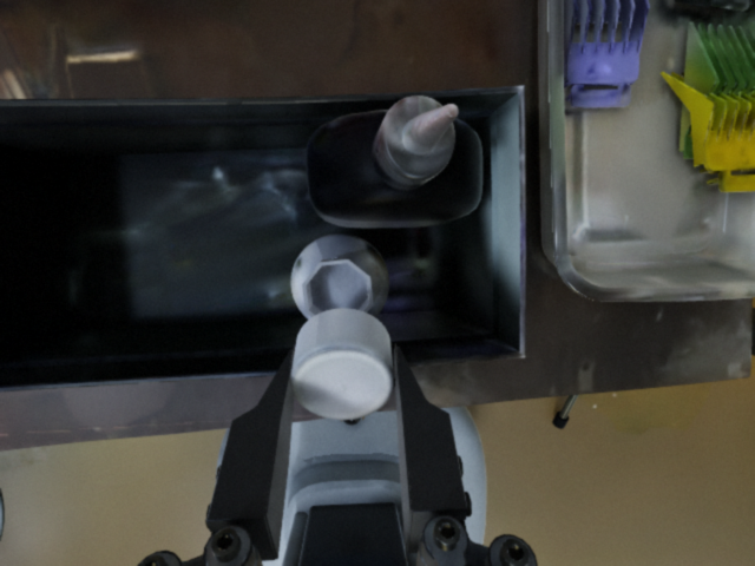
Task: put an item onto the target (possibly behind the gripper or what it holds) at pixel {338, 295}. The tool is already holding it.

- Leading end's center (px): (344, 345)
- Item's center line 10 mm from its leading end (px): (344, 366)
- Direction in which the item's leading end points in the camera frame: [-0.06, -0.56, 0.82]
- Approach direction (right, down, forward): [-0.06, -0.12, 0.99]
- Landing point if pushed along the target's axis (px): (344, 333)
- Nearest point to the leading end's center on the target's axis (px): (337, 302)

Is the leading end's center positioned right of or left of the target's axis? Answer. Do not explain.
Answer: Right

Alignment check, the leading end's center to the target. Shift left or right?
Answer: Left

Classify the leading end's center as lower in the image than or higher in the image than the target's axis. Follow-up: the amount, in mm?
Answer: Lower, 15 mm

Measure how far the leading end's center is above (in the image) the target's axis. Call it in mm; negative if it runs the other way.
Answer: -15

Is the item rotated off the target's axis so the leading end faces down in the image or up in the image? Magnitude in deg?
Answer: Up, 27.7°

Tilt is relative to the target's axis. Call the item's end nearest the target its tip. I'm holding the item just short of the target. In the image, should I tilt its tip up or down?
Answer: Down
